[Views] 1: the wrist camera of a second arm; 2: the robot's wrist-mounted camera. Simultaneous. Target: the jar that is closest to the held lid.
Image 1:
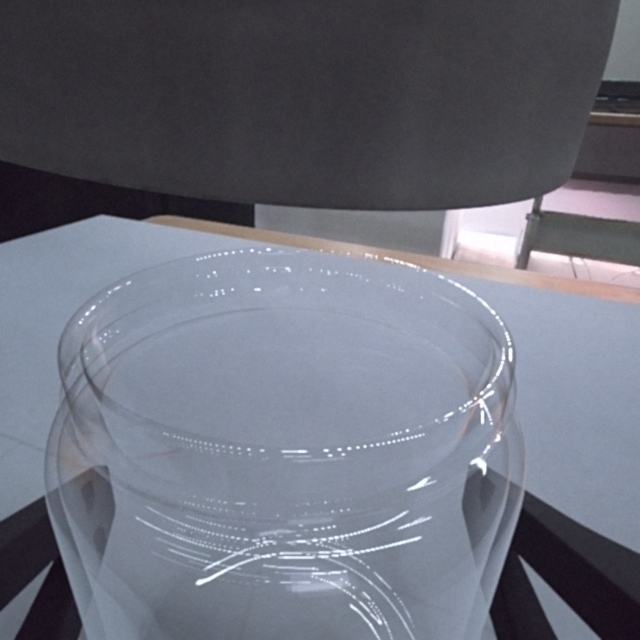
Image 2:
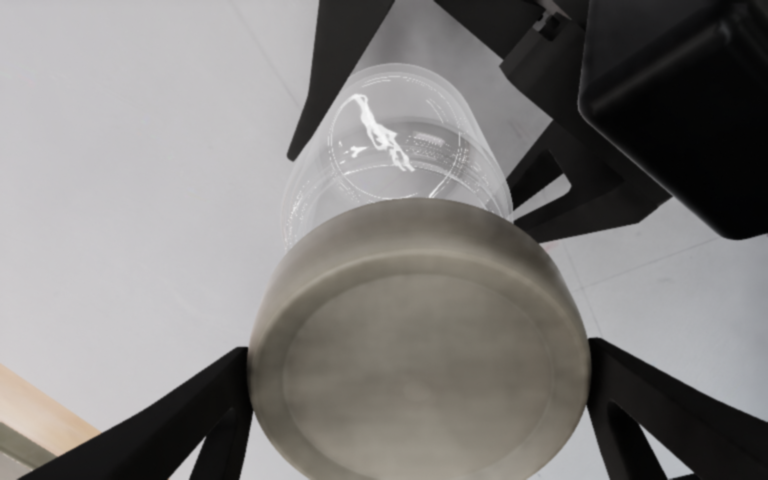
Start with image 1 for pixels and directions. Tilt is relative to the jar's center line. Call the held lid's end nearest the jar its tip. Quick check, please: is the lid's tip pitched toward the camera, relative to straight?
No
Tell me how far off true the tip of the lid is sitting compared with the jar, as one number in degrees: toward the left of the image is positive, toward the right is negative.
5°
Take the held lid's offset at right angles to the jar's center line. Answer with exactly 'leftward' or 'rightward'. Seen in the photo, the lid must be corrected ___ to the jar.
rightward
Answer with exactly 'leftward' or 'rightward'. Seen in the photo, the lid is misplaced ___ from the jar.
leftward
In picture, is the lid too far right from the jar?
No
